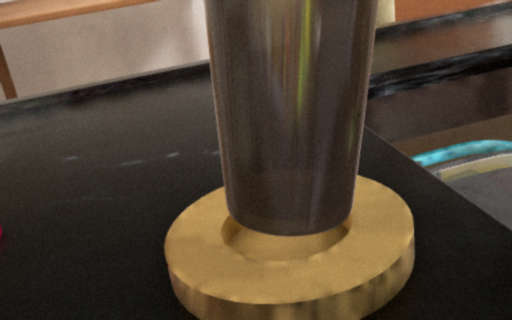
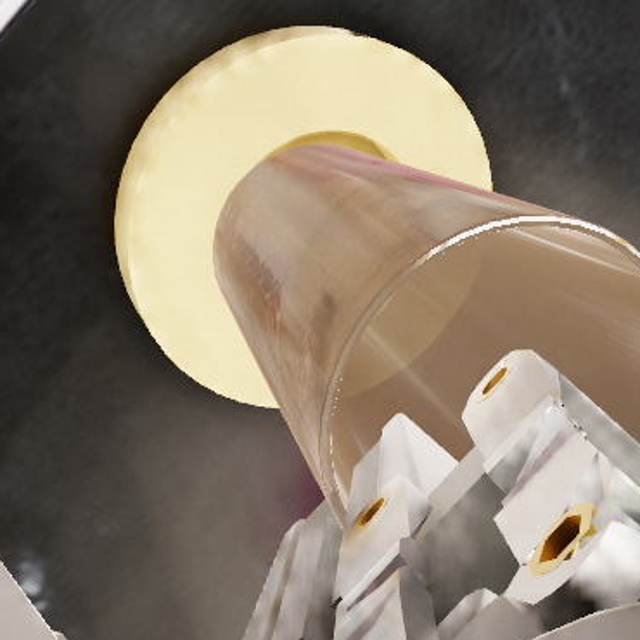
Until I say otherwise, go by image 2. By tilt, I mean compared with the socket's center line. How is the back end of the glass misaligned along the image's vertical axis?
Tilted up

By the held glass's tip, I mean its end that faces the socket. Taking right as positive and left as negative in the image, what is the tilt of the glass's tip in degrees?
5°

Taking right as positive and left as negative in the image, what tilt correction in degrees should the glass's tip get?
-5°

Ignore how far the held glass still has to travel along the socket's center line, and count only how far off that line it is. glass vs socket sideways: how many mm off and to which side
5.3 mm, left

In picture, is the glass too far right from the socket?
No

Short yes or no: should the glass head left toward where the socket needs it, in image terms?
No

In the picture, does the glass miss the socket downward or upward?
It misses downward in the picture.
